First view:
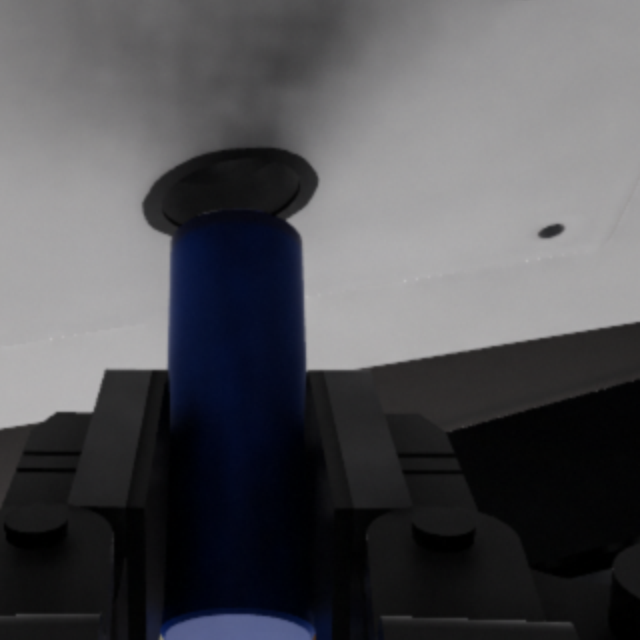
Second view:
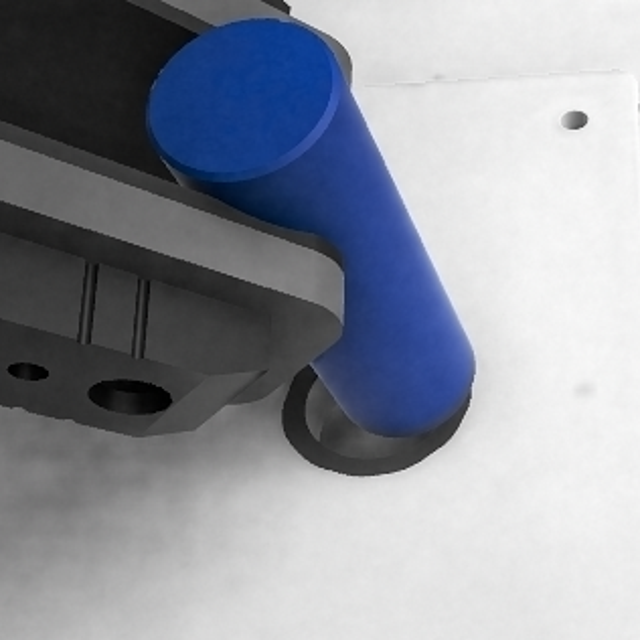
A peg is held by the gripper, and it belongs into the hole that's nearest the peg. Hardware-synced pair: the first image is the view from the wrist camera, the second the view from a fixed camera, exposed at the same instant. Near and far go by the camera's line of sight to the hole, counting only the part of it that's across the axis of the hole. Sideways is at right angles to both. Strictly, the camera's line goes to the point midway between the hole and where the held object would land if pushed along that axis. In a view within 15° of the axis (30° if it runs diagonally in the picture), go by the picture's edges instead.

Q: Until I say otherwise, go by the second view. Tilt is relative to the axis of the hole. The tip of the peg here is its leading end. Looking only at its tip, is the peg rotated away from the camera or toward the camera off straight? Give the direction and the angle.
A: Away from the camera, 9°
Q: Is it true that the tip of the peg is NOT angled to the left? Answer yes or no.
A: yes
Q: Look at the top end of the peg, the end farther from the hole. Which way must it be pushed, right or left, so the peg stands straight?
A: Right
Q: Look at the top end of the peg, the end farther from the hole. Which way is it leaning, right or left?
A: Left
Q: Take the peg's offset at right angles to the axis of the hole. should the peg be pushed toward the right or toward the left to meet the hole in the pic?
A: toward the left
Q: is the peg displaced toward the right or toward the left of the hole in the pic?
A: toward the right
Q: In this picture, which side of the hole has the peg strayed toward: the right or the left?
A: It has strayed toward the right.
